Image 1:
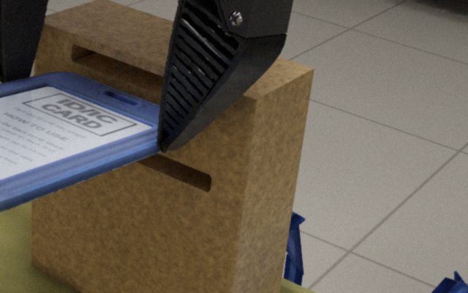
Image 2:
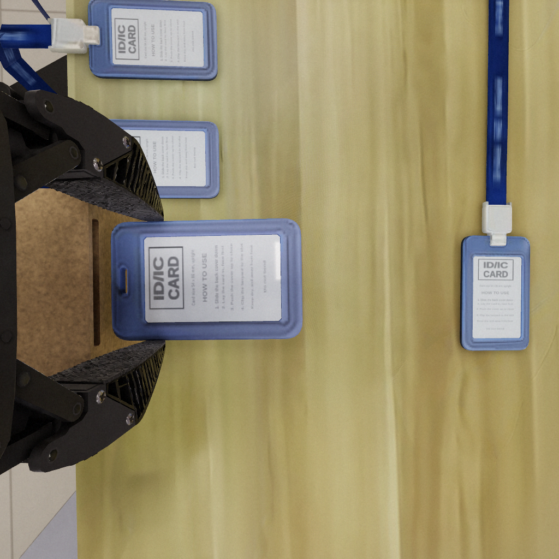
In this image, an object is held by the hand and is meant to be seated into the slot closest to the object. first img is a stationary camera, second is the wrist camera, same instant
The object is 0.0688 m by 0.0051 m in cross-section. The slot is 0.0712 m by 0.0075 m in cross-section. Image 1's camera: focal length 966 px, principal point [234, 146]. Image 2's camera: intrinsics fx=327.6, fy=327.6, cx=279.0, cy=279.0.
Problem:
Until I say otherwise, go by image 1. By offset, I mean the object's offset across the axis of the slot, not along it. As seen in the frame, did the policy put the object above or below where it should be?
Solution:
Below
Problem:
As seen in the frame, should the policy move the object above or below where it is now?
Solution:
Above
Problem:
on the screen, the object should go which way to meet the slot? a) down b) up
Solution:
b
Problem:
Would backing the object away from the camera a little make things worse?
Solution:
Yes
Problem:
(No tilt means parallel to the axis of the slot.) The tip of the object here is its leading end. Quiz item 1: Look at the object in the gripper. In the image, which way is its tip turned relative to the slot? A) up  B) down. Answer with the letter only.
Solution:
B
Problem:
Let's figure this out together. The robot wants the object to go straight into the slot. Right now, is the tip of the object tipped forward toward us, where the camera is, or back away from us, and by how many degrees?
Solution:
Back away from us, 4 degrees.
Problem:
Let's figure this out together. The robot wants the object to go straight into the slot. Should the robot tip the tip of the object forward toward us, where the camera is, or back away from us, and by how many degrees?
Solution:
Forward toward us, 4 degrees.
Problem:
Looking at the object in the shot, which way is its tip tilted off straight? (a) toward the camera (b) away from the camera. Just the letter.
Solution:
b
